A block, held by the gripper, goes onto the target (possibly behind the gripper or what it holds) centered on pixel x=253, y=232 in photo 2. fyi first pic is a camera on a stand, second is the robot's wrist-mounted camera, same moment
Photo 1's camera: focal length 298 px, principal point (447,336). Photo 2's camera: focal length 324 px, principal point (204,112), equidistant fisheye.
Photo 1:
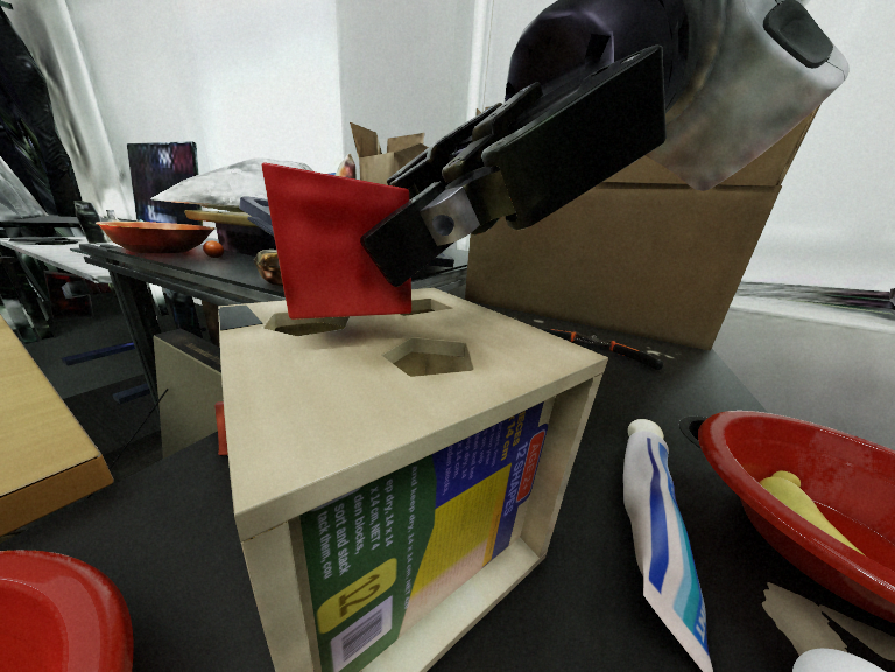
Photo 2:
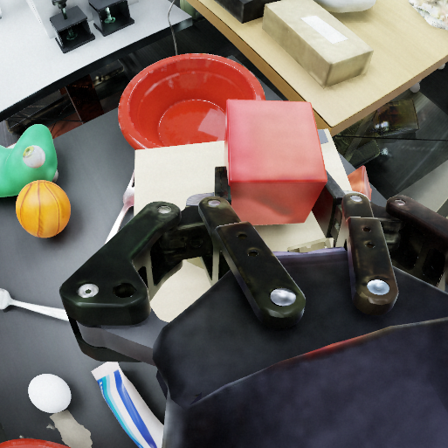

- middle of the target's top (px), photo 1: (397,329)
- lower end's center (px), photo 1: (345,301)
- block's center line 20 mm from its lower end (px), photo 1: (344,255)
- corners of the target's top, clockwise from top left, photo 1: (215,306), (435,286), (612,356), (231,518)
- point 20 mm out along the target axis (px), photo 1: (398,289)
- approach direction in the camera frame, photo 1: [-0.07, 0.93, 0.37]
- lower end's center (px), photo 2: (262,187)
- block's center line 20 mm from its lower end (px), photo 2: (266,171)
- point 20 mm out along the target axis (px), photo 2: (256,220)
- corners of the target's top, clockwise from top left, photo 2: (134,149), (328,127), (392,316), (138,362)
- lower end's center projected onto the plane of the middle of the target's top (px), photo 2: (260,198)
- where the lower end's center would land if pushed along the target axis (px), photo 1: (346,330)
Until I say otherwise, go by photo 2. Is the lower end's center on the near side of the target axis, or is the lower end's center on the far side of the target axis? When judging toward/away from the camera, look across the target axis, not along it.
far side
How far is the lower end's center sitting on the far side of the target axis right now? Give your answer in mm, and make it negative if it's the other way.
23.6
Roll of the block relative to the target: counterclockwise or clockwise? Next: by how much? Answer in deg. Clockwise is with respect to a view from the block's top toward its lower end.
7 deg clockwise
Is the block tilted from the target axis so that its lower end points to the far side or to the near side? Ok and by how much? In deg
3 deg to the far side
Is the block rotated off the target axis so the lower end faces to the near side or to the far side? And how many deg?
3 deg to the far side
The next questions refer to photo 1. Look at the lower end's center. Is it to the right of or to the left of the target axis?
left
